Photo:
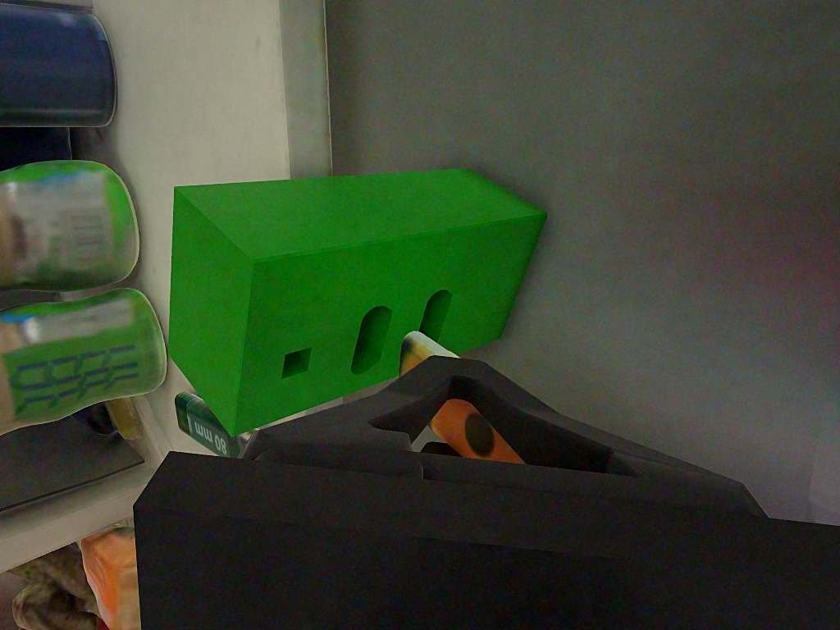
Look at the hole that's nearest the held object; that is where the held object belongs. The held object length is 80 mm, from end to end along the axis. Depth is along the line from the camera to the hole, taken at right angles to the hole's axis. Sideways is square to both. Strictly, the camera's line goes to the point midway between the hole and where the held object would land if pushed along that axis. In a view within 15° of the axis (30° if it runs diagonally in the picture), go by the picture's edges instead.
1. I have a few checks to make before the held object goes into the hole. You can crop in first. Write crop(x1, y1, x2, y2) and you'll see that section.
crop(330, 250, 570, 490)
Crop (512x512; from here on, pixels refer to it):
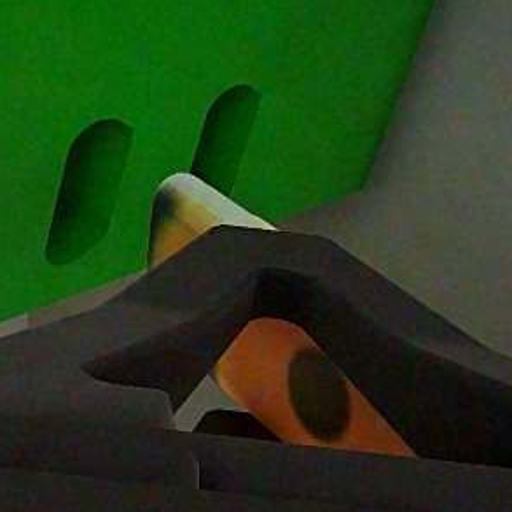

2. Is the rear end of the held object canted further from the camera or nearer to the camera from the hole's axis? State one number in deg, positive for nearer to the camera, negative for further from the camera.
16

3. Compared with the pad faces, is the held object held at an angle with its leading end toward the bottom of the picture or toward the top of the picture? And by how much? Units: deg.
Down, 2 degrees

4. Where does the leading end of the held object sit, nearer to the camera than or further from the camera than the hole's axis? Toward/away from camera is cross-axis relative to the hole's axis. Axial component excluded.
Further

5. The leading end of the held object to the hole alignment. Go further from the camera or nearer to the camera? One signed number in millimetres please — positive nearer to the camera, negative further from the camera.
0.9

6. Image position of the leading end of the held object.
(172, 246)

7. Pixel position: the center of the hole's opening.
(89, 192)

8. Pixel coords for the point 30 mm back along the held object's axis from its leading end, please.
(314, 355)

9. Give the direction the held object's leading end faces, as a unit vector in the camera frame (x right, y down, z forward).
[-0.56, -0.36, 0.75]

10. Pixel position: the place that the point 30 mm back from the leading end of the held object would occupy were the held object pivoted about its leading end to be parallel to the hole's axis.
(333, 388)

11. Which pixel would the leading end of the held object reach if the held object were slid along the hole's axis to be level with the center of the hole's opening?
(102, 183)
